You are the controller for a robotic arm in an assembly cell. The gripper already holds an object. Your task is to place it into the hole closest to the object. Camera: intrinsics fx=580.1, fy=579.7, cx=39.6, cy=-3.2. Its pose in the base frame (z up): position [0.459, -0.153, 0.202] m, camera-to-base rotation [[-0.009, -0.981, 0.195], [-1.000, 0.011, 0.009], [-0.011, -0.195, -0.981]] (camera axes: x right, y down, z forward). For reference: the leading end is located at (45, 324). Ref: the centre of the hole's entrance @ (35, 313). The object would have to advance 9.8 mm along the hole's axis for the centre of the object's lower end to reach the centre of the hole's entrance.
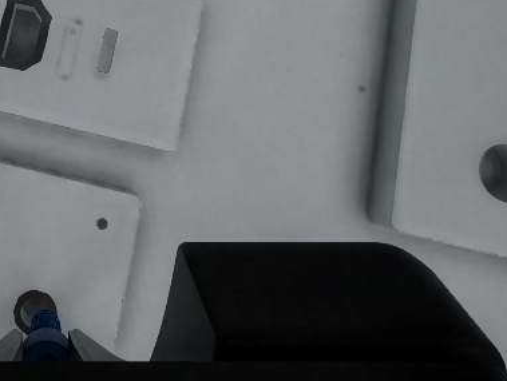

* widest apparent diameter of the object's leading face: 32 px
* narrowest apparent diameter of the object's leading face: 29 px
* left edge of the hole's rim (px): (20, 312)
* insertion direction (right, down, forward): [0.01, 0.19, 0.98]
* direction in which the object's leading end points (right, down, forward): [0.00, 0.19, 0.98]
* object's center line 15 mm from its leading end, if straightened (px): (45, 346)
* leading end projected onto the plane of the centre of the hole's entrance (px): (45, 312)
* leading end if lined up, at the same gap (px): (34, 325)

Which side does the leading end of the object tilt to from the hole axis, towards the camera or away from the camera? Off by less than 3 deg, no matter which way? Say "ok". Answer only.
ok

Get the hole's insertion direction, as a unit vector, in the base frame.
[0.00, 0.00, -1.00]

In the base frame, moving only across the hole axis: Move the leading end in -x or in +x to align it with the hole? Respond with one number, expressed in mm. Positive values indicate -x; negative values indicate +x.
0.1

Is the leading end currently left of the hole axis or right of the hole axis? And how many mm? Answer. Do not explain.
3.0 mm right

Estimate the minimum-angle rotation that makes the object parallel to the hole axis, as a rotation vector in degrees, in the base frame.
[-1, 1, 0]
